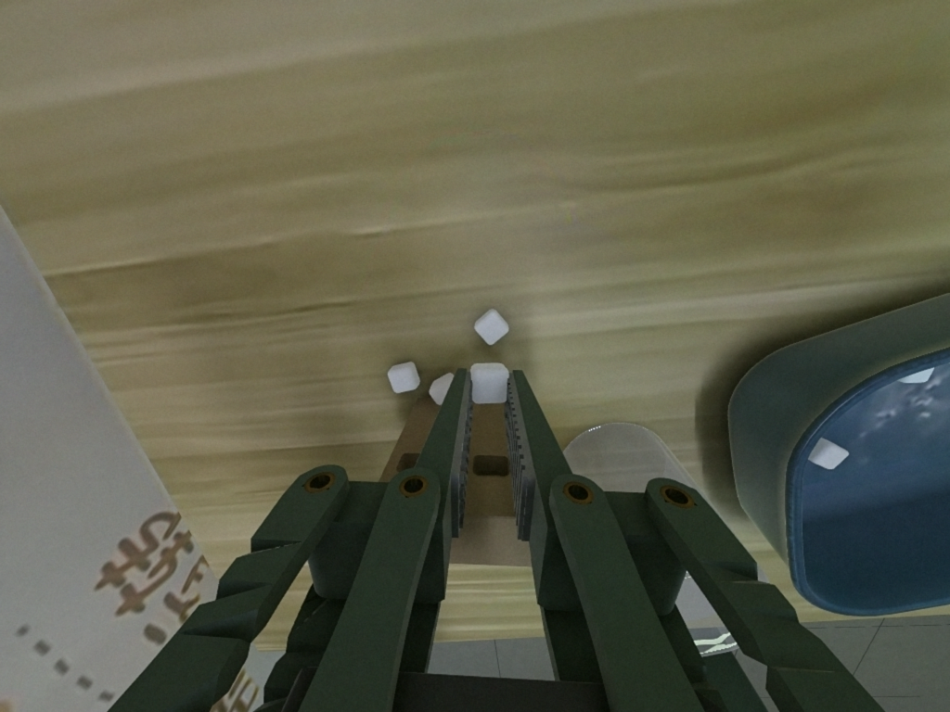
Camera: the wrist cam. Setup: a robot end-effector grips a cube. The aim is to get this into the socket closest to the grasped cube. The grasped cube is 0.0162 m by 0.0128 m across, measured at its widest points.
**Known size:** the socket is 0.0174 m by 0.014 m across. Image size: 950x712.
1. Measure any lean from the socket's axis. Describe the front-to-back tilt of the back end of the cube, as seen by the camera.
Leaning away from the camera
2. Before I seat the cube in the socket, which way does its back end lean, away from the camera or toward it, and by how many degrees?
Away from the camera, by 4 degrees.
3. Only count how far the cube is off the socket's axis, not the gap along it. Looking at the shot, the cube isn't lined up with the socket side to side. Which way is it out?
Left
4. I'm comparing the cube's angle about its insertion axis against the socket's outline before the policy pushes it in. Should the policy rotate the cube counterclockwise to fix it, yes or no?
No.
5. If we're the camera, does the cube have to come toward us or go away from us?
toward us
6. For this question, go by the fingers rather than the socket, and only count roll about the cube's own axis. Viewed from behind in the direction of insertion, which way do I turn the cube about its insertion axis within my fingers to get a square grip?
Clockwise
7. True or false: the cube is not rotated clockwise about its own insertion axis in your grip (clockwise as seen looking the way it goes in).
True
